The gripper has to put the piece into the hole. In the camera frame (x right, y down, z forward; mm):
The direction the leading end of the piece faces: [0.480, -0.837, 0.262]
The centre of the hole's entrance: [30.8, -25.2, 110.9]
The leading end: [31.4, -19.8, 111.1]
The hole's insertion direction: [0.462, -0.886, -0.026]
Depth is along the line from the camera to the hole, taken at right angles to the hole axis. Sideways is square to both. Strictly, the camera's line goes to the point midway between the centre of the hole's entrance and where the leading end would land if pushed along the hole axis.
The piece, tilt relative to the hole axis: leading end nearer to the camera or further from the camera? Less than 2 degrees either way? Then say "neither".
further
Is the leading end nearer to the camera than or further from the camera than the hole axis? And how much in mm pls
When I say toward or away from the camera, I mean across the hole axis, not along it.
1 mm further
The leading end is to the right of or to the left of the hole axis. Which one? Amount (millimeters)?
3 mm right
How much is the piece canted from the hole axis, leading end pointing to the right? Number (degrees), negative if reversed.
0
